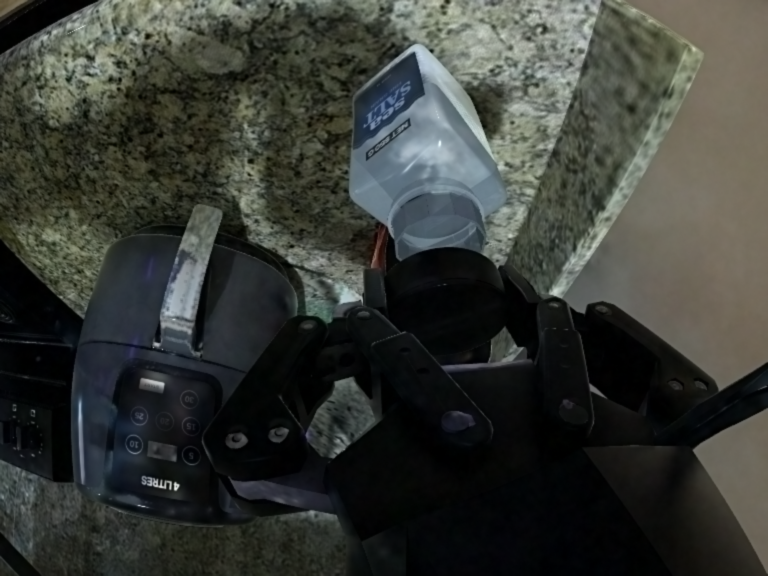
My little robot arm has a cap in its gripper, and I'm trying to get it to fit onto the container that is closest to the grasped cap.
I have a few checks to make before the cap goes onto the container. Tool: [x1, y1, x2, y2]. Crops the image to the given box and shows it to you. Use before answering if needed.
[350, 120, 590, 360]
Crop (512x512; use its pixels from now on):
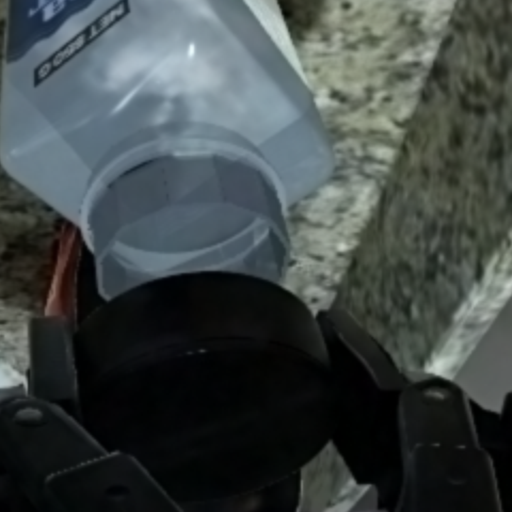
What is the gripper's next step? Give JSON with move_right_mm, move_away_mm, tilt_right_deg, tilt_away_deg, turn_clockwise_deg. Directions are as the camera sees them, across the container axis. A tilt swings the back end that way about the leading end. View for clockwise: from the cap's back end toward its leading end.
{"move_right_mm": 3.0, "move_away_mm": 12.8, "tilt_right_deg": -1, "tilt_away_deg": 6, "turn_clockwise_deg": 0}
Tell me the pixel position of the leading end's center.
x=194, y=362
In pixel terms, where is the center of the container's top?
x=194, y=270
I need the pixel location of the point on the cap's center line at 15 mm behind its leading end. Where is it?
x=204, y=421
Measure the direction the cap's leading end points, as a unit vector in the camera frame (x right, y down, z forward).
[-0.04, -0.78, 0.62]
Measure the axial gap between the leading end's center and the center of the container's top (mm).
34.1 mm
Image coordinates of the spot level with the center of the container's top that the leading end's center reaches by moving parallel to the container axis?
x=176, y=239
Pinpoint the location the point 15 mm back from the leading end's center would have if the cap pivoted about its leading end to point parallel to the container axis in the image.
x=203, y=426
